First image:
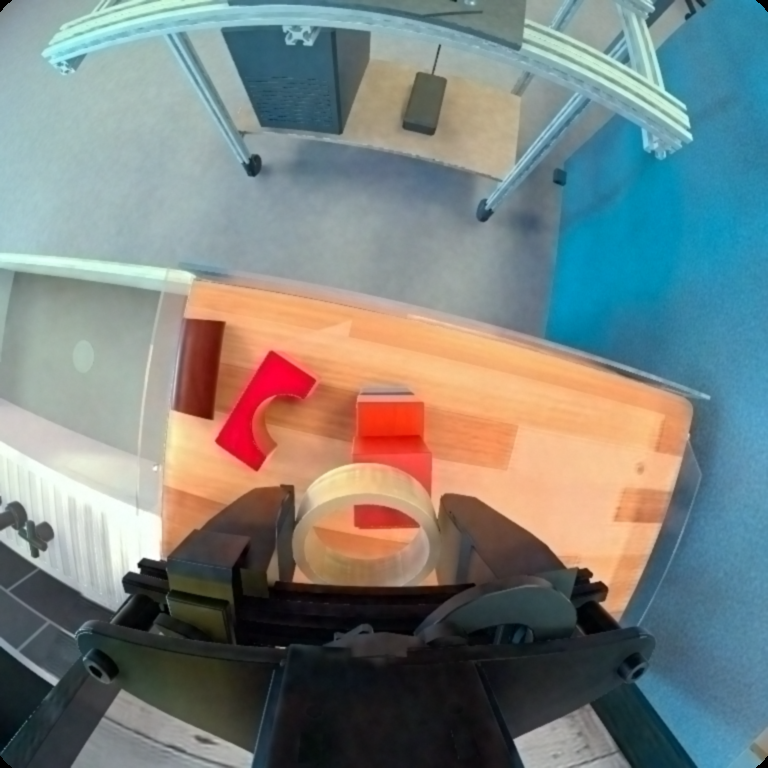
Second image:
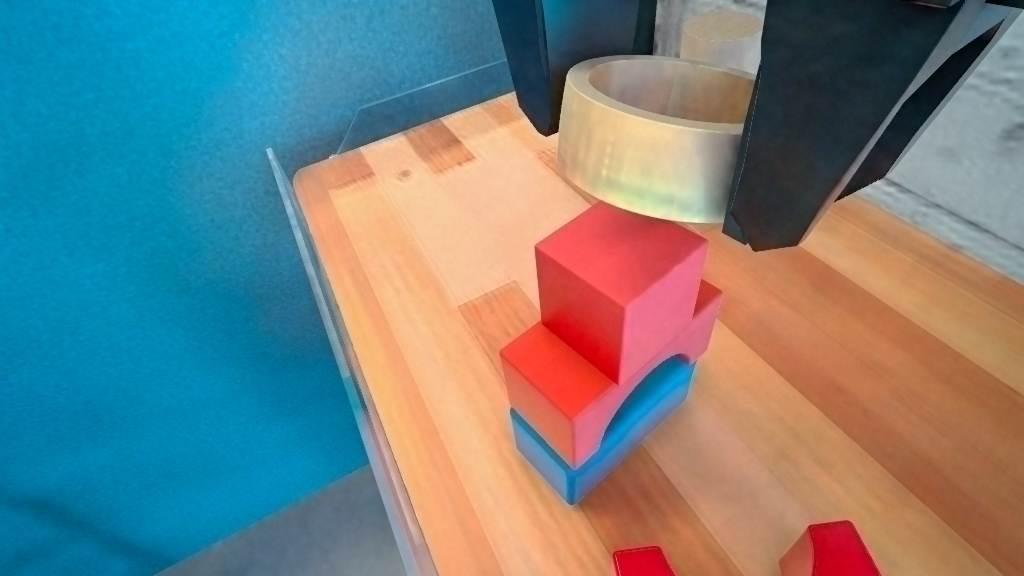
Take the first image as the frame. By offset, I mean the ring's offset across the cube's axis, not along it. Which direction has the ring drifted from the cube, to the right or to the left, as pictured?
It has drifted to the left.

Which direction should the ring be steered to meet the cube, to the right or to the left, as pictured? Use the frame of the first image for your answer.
It should be steered to the right.

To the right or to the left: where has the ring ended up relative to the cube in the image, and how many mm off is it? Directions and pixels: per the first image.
To the left, 10 mm

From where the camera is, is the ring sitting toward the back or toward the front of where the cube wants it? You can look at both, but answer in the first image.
front

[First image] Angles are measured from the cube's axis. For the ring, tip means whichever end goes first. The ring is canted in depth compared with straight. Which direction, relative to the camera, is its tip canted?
Toward the camera

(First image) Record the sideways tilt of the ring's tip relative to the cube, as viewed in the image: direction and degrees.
Right, 2°

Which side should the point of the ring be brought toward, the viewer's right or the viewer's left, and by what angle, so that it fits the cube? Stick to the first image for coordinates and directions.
The viewer's left, 2°
